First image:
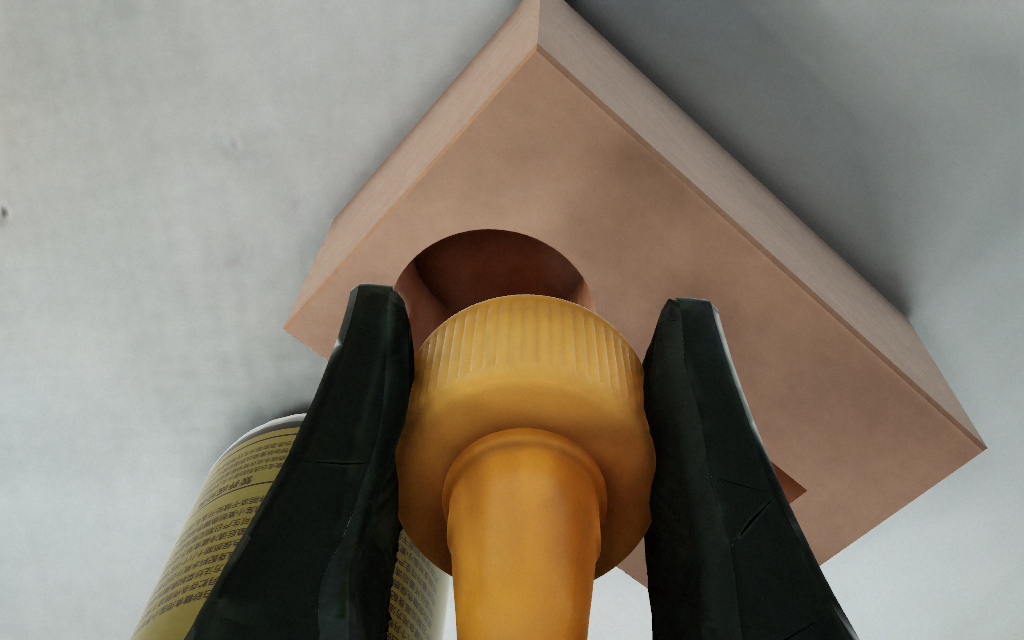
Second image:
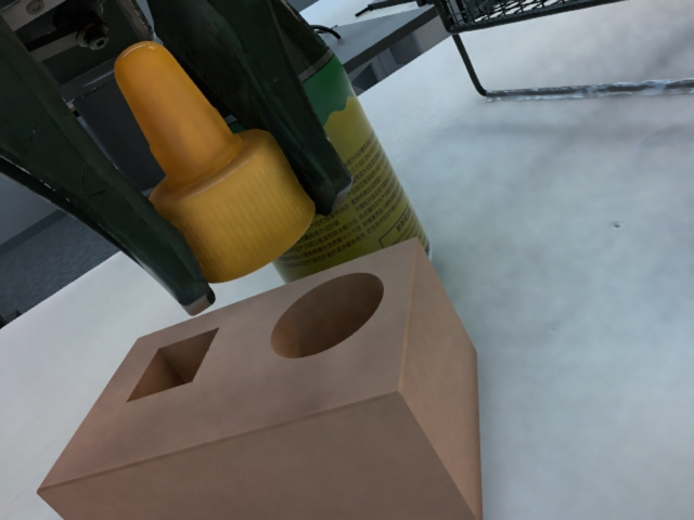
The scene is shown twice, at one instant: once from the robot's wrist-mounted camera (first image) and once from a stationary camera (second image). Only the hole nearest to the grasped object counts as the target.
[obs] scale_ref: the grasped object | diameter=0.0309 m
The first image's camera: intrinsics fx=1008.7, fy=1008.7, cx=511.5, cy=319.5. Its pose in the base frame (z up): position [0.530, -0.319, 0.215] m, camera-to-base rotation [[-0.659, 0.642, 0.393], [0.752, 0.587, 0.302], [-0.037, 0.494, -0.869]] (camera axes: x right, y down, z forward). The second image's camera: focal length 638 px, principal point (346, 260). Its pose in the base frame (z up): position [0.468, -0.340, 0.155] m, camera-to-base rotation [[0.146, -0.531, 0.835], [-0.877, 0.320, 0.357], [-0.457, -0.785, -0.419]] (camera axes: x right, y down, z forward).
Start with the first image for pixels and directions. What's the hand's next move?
Tilt the grasped object's tail end 4° farther from the camera, pivoting on its leading end. Move the grasped object 6 mm left and 5 mm farther from the camera. Then slide it straight in.
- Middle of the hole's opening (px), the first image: (492, 324)
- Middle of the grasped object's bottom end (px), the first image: (526, 403)
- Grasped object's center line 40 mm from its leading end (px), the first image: (522, 627)
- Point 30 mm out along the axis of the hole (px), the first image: (479, 440)
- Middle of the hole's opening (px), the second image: (326, 312)
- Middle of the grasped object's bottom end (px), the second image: (254, 238)
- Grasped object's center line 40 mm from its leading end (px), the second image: (149, 76)
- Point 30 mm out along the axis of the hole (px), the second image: (264, 215)
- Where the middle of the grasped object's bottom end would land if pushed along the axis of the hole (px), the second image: (316, 333)
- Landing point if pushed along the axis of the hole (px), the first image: (531, 296)
